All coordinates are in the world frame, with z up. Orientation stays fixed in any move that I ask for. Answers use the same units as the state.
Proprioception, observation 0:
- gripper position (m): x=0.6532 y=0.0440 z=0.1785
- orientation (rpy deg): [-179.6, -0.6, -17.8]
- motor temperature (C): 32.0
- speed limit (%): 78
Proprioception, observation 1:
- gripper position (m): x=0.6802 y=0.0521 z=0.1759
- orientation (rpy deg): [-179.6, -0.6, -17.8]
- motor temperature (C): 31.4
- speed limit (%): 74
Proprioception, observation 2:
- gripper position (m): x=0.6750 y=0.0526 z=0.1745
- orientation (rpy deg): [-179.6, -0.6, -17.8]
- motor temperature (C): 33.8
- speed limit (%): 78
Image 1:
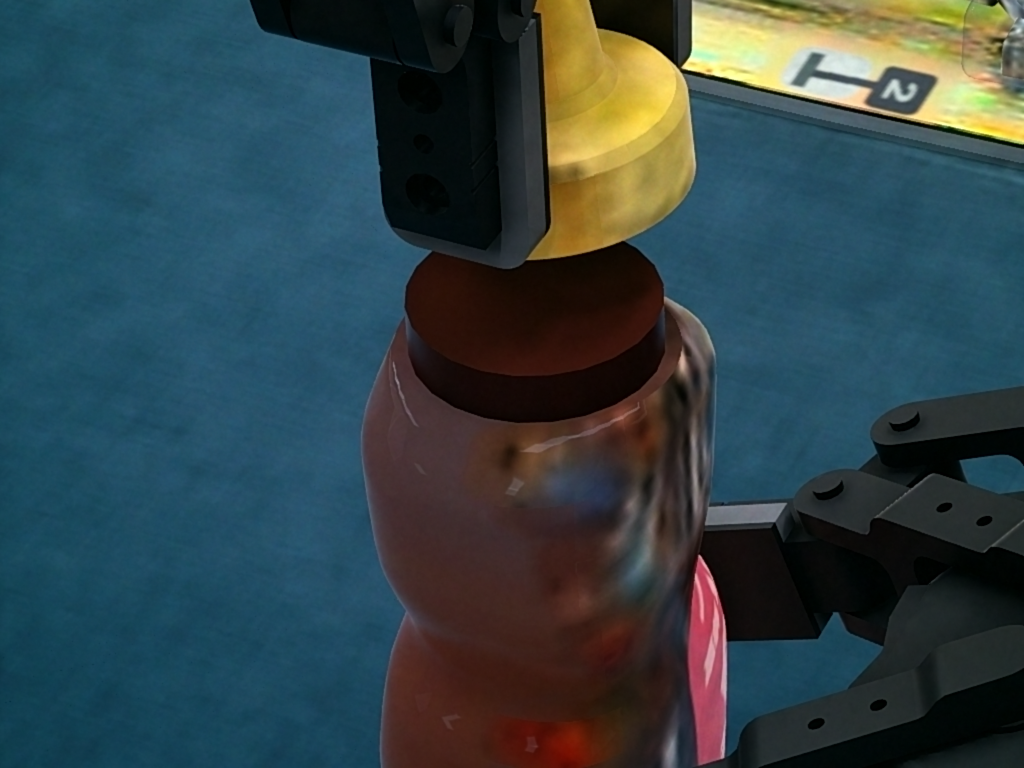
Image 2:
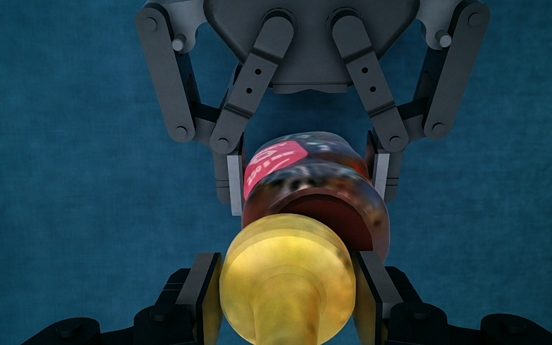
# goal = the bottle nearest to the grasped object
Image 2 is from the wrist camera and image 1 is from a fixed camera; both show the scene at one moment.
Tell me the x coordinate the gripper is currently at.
0.6750 m
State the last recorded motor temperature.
33.8 C
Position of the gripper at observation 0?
x=0.6532 y=0.0440 z=0.1785
